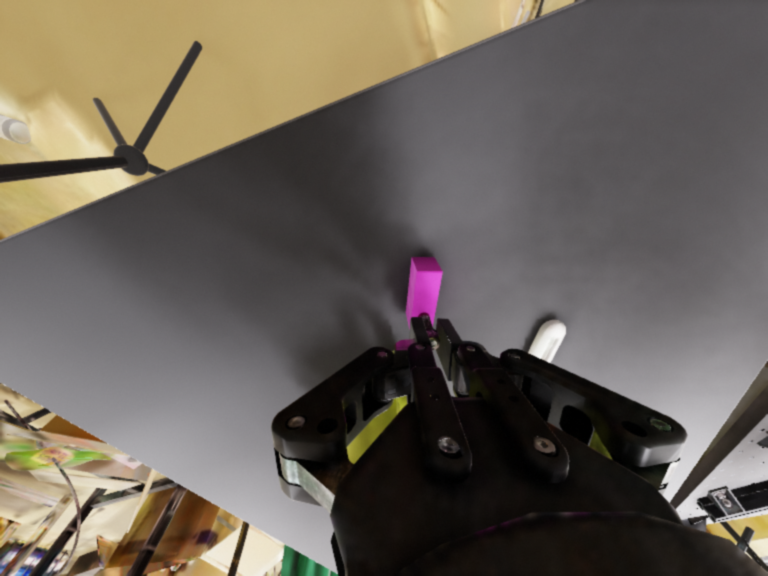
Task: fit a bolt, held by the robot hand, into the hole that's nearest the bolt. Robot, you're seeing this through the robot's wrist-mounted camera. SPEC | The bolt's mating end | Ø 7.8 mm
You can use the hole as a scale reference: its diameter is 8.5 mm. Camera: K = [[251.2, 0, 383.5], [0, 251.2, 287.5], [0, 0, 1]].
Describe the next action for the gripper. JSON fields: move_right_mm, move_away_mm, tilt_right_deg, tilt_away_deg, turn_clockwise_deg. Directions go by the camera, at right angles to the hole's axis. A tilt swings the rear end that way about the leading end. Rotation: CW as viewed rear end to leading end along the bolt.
{"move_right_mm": -0.1, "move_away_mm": -0.1, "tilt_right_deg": 2, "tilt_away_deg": -1, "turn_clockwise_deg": 0}
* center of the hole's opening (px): (423, 317)
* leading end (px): (424, 319)
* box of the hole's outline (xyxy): [417, 312, 429, 322]
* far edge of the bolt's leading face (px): (425, 323)
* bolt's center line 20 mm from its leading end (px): (429, 339)
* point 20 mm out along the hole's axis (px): (429, 336)
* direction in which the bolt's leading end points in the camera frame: [-0.04, -0.53, 0.85]
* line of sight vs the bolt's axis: 41°
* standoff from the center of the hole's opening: 2.2 mm
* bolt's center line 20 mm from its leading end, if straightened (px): (430, 338)
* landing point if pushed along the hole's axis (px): (423, 317)
